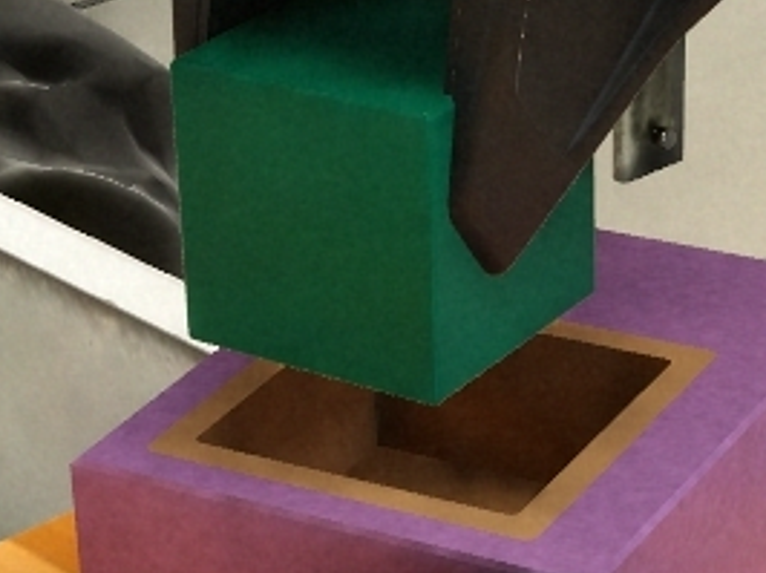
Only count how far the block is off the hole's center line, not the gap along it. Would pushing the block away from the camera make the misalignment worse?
Yes
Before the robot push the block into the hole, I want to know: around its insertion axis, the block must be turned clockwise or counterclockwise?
Counterclockwise
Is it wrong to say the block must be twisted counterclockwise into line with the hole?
No
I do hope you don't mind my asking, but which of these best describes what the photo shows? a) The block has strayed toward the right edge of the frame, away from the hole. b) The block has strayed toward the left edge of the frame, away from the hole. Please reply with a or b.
b
